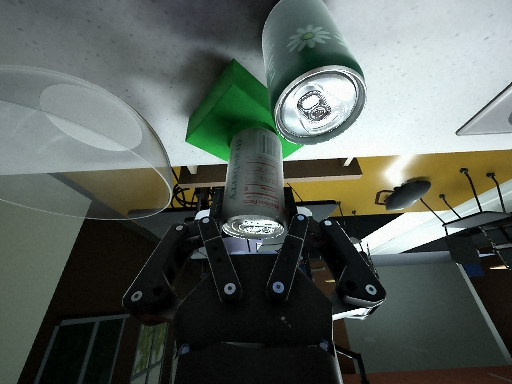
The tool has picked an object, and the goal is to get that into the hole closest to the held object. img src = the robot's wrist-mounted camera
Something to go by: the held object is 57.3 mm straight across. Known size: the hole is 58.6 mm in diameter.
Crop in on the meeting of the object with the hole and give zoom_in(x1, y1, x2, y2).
zoom_in(180, 90, 340, 250)
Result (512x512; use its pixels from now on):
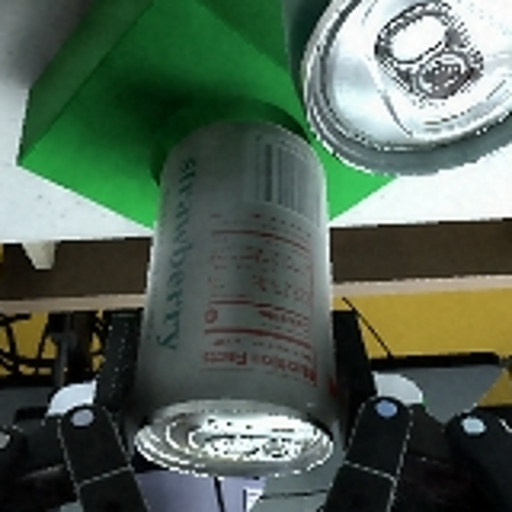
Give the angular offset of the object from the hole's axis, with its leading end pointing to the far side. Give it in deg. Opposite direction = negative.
1
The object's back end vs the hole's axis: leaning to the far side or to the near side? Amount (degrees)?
1° to the near side
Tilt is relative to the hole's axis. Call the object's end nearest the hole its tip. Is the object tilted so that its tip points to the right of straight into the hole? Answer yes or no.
yes
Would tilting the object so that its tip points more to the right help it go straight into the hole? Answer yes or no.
no
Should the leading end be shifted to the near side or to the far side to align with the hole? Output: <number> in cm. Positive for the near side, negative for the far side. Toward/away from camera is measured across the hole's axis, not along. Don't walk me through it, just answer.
-0.1
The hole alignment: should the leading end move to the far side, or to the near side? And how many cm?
0.1 cm to the far side
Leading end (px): [243, 167]
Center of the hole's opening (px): [230, 162]
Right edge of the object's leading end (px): [310, 167]
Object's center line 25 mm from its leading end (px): [241, 222]
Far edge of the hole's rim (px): [233, 214]
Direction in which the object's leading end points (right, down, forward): [0.03, -0.86, 0.51]
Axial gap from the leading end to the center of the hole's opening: 0.4 cm
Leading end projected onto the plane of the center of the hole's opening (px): [243, 160]
